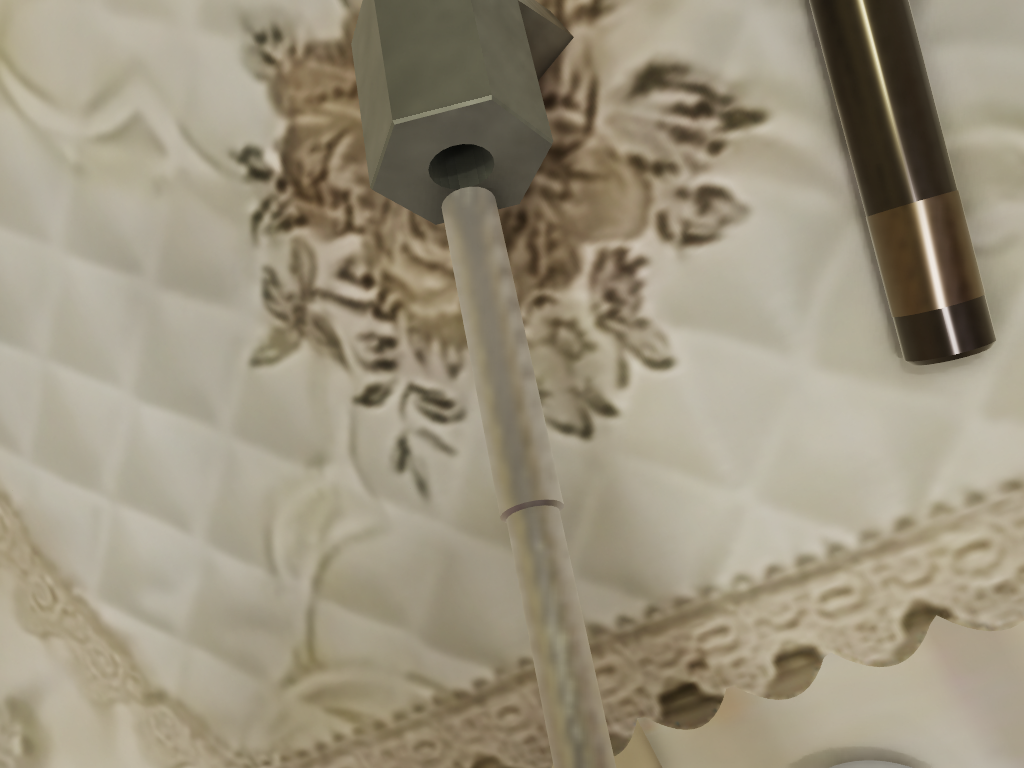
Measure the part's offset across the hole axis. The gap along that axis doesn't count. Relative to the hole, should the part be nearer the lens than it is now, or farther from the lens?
Nearer
